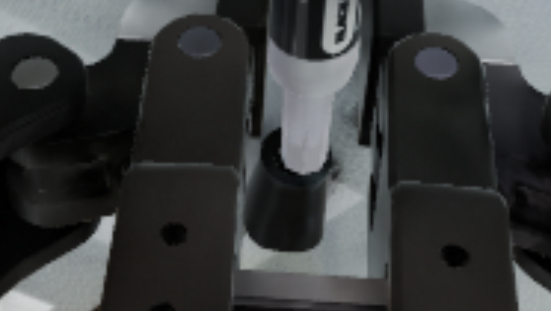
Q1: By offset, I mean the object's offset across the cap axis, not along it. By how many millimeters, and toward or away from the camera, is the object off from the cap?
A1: 7 mm toward the camera.
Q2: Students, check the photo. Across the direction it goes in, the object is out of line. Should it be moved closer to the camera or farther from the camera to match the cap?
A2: Farther
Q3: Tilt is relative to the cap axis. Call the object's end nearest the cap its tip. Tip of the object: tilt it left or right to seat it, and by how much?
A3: Left by 6°
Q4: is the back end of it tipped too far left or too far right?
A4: left
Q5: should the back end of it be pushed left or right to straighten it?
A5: right
